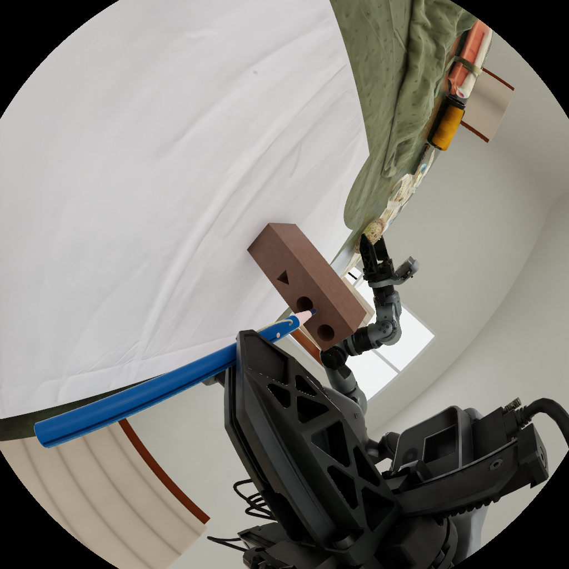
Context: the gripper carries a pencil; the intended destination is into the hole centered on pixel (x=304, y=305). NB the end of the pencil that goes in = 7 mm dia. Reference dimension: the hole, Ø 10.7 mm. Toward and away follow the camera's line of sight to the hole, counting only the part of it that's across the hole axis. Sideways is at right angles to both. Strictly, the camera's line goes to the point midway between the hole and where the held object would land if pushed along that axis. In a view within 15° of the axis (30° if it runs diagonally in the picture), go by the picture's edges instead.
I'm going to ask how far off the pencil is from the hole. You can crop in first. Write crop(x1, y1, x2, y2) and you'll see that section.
crop(270, 270, 370, 370)
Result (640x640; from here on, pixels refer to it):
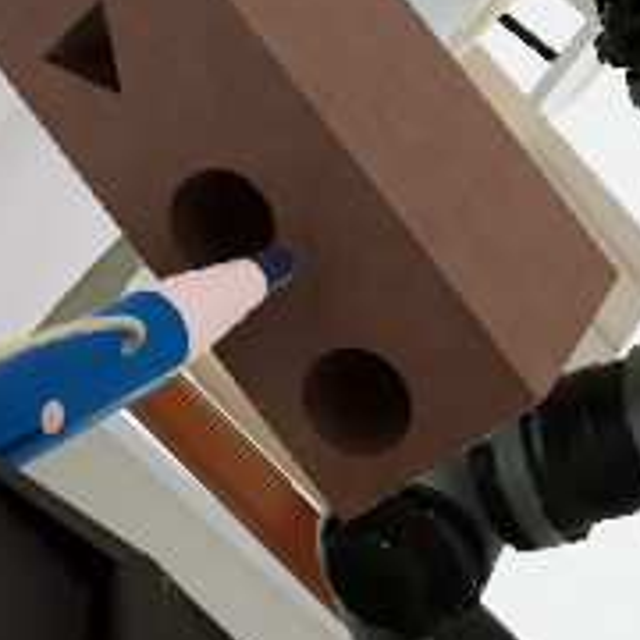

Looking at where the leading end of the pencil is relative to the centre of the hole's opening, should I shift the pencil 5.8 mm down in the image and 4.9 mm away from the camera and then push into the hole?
Not yet. That move goes the wrong way. Tilt the pencil's rear end 5 degrees down in the image and 4 degrees toward the camera, pivoting on its leading end. Shift the pencil 5.8 mm up in the image and 4.9 mm away from the camera. Then slide it straight in.

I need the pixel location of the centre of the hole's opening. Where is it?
(221, 225)

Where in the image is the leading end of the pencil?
(292, 256)

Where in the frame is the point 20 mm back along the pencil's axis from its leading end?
(162, 327)

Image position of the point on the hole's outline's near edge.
(263, 195)

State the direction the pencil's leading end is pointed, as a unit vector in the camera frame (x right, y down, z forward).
[0.60, -0.18, 0.78]

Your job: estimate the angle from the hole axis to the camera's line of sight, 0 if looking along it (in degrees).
31

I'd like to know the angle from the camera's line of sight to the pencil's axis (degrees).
34

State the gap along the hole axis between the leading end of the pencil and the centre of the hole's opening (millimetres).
1.1

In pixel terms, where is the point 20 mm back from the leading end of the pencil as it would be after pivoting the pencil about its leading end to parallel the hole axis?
(187, 335)

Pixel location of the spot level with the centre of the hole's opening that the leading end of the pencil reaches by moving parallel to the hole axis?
(297, 252)

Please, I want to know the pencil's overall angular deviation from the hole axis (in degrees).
6
